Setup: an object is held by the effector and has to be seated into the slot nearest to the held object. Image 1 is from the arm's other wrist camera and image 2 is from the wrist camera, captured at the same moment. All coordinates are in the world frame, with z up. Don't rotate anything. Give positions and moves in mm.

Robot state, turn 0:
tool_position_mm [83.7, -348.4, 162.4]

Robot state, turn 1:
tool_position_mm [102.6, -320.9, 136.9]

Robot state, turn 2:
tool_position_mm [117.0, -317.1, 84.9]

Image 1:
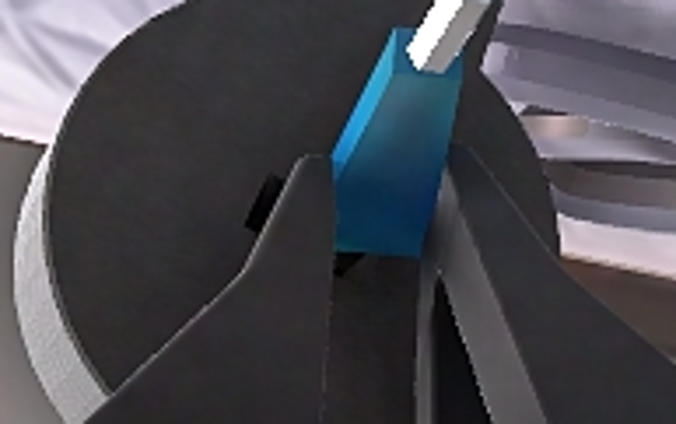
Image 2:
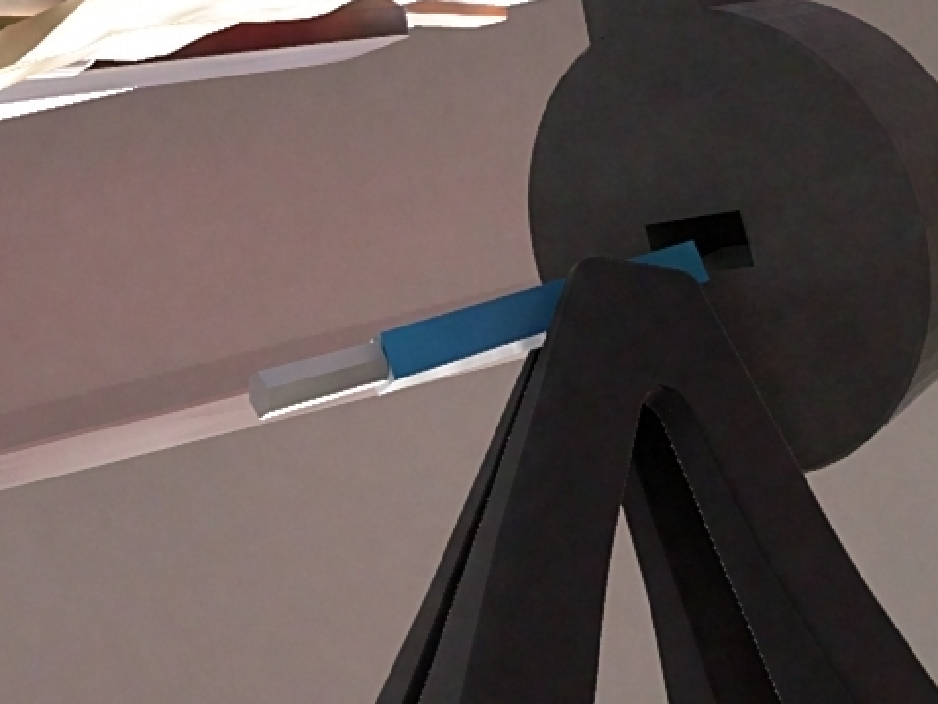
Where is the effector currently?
[117.0, -317.1, 84.9]
